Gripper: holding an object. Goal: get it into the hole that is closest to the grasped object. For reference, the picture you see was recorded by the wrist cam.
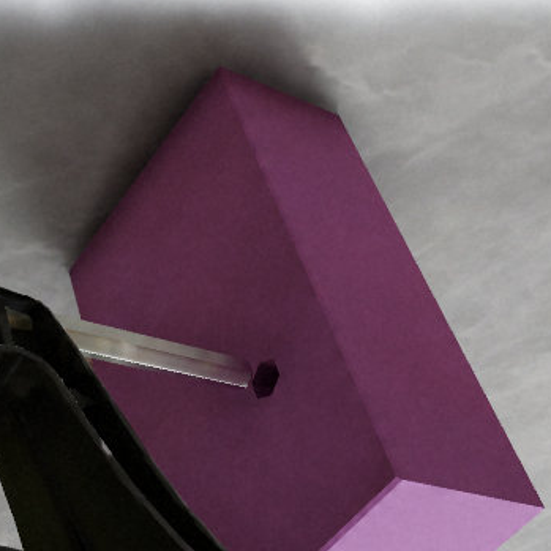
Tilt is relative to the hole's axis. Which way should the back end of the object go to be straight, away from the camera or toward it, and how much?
Away from the camera, 5 degrees.

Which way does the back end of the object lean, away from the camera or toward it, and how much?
Toward the camera, 5 degrees.

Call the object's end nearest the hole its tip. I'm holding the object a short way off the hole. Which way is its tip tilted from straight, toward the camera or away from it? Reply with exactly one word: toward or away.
away
